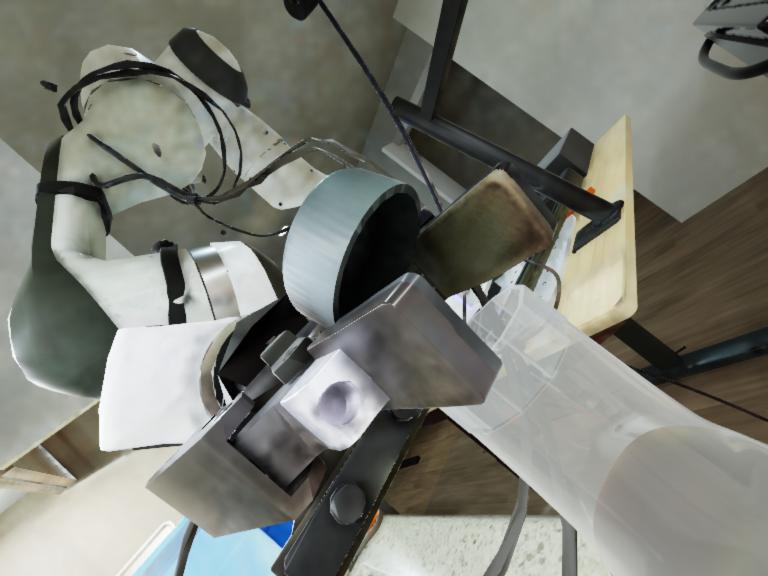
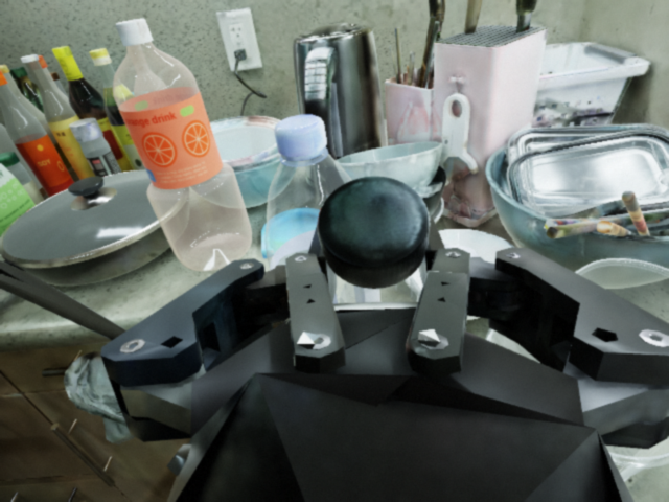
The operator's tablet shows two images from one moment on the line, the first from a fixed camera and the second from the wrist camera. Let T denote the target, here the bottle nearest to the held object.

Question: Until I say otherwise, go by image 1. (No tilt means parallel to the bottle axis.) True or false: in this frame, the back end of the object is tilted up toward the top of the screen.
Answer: False
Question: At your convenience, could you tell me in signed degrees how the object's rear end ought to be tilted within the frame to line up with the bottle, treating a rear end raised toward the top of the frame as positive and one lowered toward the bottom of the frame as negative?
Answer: +14°
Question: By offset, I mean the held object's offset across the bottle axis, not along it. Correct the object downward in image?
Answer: Yes
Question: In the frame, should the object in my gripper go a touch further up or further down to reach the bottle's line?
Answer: down
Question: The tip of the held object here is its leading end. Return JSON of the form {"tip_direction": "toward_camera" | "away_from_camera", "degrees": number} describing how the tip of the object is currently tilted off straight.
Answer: {"tip_direction": "toward_camera", "degrees": 17}
